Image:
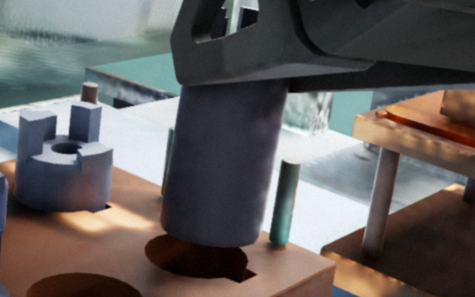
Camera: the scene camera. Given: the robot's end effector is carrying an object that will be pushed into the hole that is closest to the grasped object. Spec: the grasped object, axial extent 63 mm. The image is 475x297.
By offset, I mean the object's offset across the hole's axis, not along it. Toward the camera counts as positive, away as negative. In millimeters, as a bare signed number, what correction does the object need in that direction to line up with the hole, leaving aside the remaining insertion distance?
2.7

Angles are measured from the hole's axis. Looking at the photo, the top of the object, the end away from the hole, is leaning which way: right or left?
right

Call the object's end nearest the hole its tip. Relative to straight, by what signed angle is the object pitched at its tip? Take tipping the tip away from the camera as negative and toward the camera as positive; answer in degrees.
+7°
